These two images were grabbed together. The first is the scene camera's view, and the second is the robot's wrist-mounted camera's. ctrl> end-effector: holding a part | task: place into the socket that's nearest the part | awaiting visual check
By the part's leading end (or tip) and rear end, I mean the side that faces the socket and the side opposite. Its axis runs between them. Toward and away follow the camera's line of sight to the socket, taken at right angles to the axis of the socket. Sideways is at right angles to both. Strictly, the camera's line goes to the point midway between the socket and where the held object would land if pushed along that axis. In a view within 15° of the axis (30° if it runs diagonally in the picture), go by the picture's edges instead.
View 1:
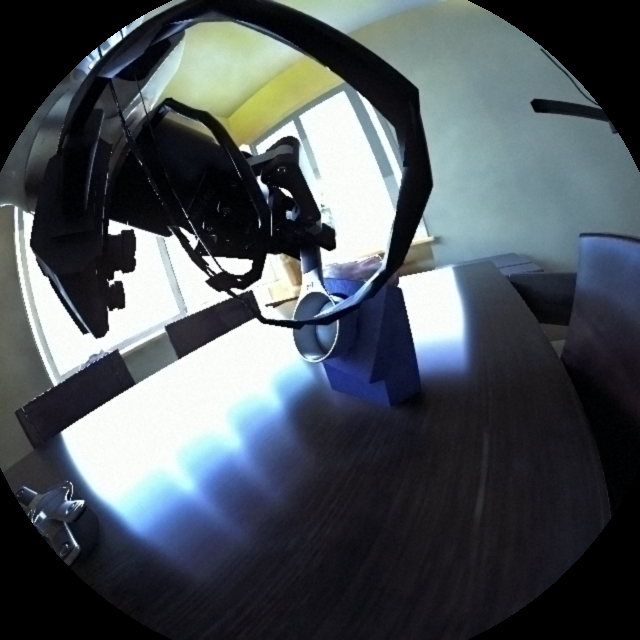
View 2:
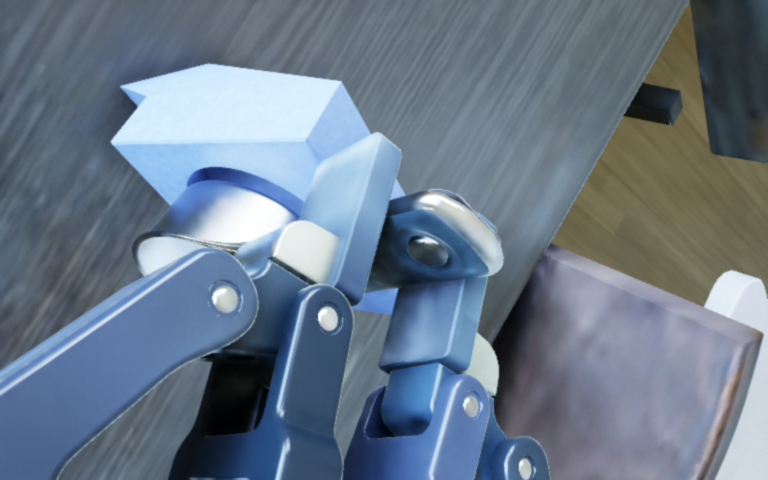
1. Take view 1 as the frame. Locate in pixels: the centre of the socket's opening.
[335, 324]
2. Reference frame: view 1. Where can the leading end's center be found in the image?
[334, 327]
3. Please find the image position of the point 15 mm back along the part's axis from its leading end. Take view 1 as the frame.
[321, 326]
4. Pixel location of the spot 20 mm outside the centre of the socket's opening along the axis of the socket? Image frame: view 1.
[318, 323]
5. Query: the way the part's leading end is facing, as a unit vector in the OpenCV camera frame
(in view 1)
[0.75, 0.06, 0.66]
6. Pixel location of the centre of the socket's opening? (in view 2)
[265, 226]
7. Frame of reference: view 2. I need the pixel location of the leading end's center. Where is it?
[258, 234]
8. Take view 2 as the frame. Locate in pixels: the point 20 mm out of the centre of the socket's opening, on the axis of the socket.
[235, 277]
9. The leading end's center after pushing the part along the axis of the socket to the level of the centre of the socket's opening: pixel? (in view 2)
[261, 228]
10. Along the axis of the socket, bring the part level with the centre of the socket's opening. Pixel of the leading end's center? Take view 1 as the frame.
[336, 327]
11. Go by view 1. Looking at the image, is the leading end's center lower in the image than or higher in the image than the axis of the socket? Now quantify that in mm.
2.9 mm lower
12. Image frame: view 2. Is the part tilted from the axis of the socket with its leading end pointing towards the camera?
no
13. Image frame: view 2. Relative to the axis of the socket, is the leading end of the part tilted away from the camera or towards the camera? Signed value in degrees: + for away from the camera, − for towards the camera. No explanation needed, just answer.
2
